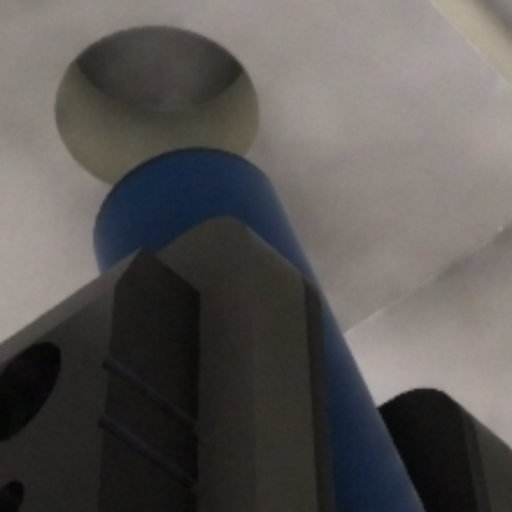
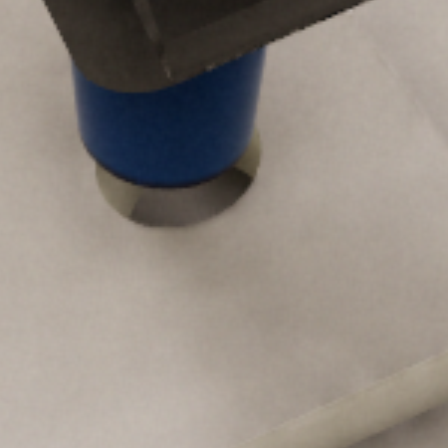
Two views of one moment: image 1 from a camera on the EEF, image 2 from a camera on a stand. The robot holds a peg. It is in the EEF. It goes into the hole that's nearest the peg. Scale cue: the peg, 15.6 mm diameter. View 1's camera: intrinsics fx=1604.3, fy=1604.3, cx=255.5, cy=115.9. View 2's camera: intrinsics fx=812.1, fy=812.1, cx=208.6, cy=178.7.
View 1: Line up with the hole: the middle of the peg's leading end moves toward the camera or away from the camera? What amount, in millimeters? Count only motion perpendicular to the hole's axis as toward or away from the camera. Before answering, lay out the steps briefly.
View 1: leading end at (188, 229), hole at (156, 114)
View 2: leading end at (166, 121), hole at (177, 155)
Let g be the gap along the axis, d the offset away from view 1's camera, and s the offset to the right in view 1
s ≈ 3.0 mm
In view 1 it looks 9.1 mm out along the axis: 0.56 g + 0.83 d - 0.02 s = 9.1
In view 2 it looks 3.1 mm out along the axis: 0.62 g - 0.61 d - 0.49 s = 3.1
Solving: g = 11.0 mm, d = 3.6 mm
So: 3.6 mm toward
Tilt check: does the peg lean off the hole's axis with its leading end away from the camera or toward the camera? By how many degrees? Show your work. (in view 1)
Leading end at (188, 229)
10 mm back along its center line: (212, 297)
If it were straight, that would be at (186, 310)
The difference has a component of 11.3 px toward the camera
At about 10.13 px/mm, that's 11.3 / 10.13 = 1.1 mm
Its back end leans asin(1.1 / 10) = 6° that way, so its leading end points away from the camera
So: 6° away
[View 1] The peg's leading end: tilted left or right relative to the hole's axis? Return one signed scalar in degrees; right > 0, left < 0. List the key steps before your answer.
Leading end at (188, 229)
10 mm back along its center line: (212, 297)
If it were straight, that would be at (186, 310)
The difference has a component of 25.4 px right
At about 13.21 px/mm, that's 25.4 / 13.21 = 1.9 mm
Its back end leans asin(1.9 / 10) = 11° that way, so its leading end points left
So: -11
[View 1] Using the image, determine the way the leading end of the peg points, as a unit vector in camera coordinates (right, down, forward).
[-0.22, -0.46, 0.86]
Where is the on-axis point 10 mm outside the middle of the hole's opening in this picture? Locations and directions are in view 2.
(156, 92)
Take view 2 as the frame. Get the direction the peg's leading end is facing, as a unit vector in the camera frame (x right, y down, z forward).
[-0.06, 0.59, 0.80]
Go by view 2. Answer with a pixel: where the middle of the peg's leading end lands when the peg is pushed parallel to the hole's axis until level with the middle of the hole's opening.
(188, 190)
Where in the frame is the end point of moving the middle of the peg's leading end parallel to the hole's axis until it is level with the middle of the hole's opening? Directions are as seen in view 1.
(189, 150)
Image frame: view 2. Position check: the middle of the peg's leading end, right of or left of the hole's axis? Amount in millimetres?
0.0 mm
